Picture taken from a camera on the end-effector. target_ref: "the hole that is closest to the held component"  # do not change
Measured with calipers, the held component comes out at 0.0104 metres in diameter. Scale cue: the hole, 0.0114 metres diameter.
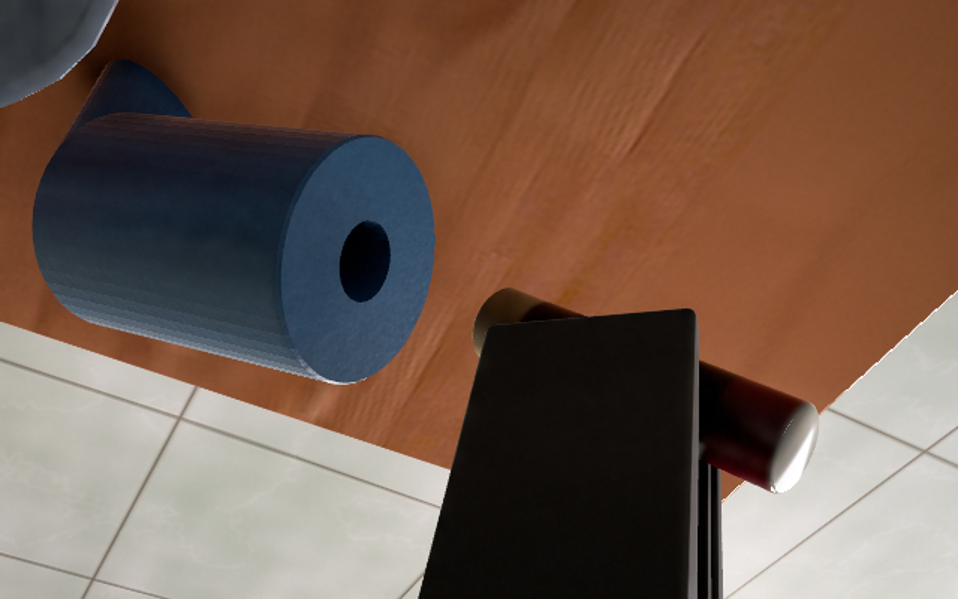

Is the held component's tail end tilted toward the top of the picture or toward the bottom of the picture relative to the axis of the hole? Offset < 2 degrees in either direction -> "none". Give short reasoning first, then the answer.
Leading end at [490, 320]
30 mm back along its center line: [681, 401]
If it were straight, that would be at [707, 362]
The difference has a component of 41.5 px toward the bottom of the picture
At about 8.61 px/mm, that's 41.5 / 8.61 = 4.8 mm
Its tail end leans asin(4.8 / 30) = 9° that way, so its leading end points toward the top of the picture
So: down

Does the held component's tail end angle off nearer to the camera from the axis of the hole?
yes

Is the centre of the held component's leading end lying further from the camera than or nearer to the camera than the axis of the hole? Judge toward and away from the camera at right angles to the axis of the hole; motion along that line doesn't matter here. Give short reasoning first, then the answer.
Leading end at [490, 320], hole at [365, 261]
Gap along the axis ≈ 18.2 mm
Pushed straight in, it lands at [380, 299]
Its miss has a component of 21.7 px further from the camera
Scale that way ≈ 4.26 px/mm
Offset = 21.7 / 4.26 = 5.1 mm
So: further

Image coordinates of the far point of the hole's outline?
[389, 266]

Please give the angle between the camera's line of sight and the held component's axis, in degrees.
52

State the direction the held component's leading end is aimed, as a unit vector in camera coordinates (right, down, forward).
[-0.72, -0.29, 0.63]

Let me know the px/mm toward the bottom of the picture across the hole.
7.3

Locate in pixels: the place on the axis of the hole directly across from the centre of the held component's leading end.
[477, 280]
